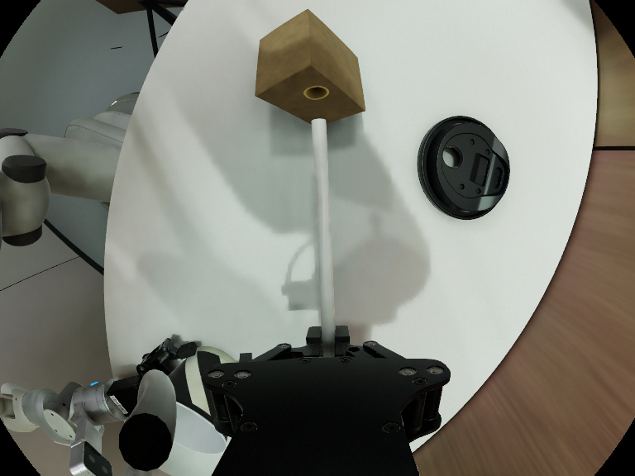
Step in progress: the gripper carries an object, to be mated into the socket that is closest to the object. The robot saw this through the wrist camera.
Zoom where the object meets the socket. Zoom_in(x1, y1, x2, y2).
zoom_in(270, 60, 390, 180)
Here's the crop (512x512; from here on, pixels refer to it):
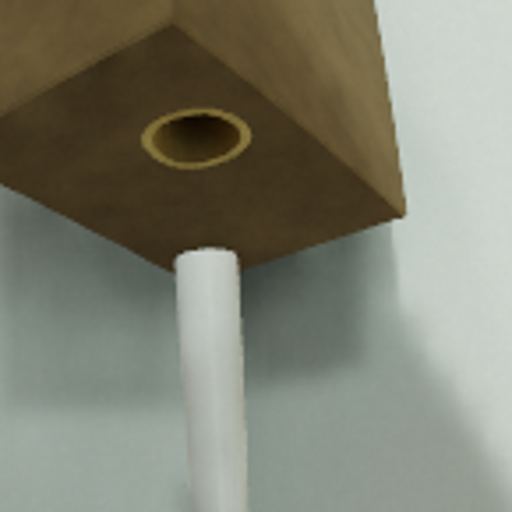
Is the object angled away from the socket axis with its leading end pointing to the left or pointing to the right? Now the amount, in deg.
0 degrees
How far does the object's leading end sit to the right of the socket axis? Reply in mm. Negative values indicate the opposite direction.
+0.4
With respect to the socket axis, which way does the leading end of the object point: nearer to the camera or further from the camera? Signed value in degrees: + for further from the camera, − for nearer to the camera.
-8
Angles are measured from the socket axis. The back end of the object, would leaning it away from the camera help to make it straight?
No
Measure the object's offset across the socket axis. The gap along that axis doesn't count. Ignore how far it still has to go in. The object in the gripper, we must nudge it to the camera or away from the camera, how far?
To the camera, 3.5 mm.
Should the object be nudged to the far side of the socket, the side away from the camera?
No
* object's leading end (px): (206, 259)
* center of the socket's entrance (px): (196, 139)
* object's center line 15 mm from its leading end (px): (212, 369)
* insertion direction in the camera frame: [-0.05, -1.00, 0.04]
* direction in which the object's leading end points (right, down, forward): [-0.05, -0.99, -0.10]
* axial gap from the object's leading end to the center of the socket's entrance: 16.7 mm
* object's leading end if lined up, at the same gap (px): (202, 246)
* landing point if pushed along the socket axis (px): (200, 154)
